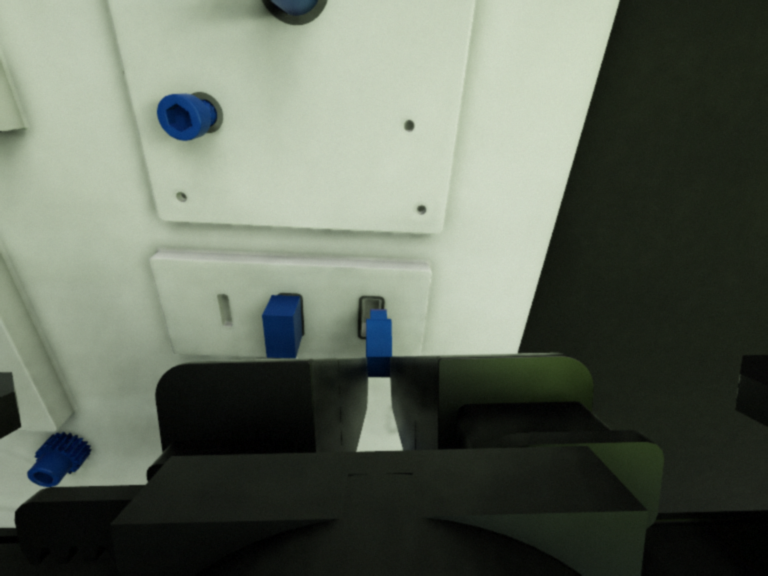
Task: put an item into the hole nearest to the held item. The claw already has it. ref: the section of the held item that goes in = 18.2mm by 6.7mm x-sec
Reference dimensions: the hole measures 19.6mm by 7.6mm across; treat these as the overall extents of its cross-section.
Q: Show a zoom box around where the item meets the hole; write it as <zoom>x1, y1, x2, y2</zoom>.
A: <zoom>310, 250, 450, 390</zoom>
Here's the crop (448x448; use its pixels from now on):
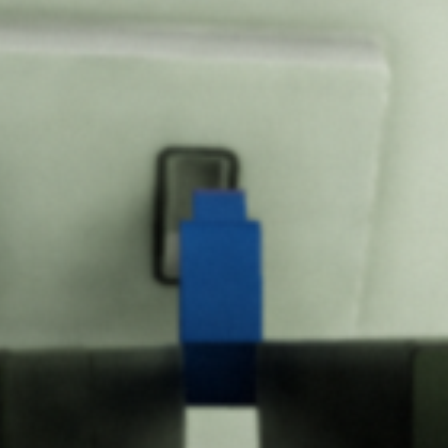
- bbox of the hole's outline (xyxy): [165, 158, 225, 277]
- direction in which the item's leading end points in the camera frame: [-0.03, -0.47, 0.88]

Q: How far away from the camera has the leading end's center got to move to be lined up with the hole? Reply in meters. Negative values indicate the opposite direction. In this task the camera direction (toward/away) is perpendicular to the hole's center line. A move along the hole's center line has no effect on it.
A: +0.002

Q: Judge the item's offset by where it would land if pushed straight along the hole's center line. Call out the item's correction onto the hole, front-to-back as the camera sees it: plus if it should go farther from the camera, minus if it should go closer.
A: +2 mm
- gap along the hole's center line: 0.010 m
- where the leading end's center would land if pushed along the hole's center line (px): (217, 208)
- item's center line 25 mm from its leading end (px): (220, 370)

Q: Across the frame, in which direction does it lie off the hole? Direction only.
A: right

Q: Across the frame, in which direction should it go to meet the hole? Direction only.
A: left

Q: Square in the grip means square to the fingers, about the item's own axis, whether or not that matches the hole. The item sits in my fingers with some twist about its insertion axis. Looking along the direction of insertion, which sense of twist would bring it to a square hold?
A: Counterclockwise
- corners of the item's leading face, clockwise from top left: (192, 188), (245, 189), (240, 304), (191, 303)
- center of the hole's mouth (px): (194, 219)
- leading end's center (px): (217, 248)
